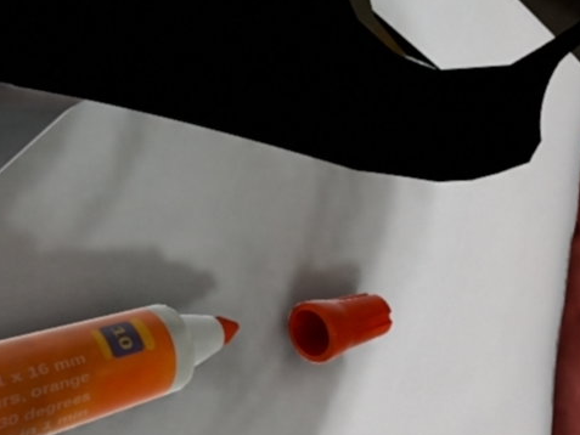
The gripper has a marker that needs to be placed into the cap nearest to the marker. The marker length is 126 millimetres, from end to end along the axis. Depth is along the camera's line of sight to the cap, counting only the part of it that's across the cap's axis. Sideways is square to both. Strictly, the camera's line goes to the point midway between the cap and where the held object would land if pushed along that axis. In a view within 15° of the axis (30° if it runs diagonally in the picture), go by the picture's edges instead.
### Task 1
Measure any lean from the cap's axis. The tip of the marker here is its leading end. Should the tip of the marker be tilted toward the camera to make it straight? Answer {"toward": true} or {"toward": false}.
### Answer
{"toward": true}

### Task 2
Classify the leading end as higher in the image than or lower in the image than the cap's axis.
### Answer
Higher

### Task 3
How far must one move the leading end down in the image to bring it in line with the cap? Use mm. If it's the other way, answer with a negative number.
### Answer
6

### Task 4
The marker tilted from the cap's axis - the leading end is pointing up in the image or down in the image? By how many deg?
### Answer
1° up

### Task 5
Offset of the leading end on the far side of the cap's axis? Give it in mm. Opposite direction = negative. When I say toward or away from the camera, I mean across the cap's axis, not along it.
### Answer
-5
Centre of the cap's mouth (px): (310, 332)
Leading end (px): (237, 325)
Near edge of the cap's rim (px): (327, 328)
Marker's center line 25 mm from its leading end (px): (154, 350)
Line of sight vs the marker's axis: 43°
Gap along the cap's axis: 28 mm
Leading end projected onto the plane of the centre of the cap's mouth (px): (317, 304)
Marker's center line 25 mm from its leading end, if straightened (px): (148, 349)
